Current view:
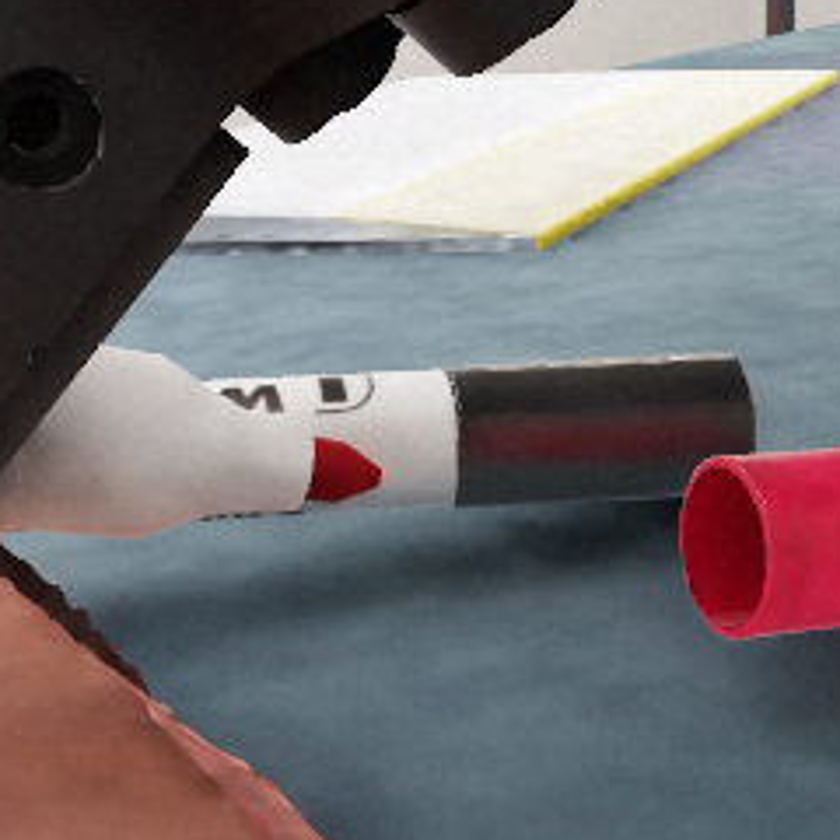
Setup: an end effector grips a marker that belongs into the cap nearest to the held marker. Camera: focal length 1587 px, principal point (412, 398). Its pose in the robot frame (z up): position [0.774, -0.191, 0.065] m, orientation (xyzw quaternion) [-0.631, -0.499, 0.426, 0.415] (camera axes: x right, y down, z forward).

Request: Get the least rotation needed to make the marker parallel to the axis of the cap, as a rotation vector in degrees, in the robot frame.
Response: [11, 2, 1]
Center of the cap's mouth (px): (722, 547)

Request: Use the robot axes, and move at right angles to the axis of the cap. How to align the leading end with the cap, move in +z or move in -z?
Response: -z

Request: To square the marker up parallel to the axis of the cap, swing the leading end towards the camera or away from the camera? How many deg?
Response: 3° towards

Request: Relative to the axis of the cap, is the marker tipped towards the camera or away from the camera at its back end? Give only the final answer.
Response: Towards
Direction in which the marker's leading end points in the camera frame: [0.92, 0.14, 0.35]
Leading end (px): (377, 477)

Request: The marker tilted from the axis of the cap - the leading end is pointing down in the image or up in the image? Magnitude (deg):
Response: 11° down
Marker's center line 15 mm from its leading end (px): (175, 450)

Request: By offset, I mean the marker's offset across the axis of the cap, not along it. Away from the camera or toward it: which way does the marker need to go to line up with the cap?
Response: away

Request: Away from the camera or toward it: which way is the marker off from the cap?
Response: toward

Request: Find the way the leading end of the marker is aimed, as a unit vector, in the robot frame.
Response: [-0.17, 0.92, -0.35]

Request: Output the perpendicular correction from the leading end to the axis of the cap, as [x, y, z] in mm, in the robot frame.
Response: [0.0, -1.3, -8.0]
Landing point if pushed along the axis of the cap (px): (732, 451)
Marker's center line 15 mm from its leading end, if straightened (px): (172, 491)
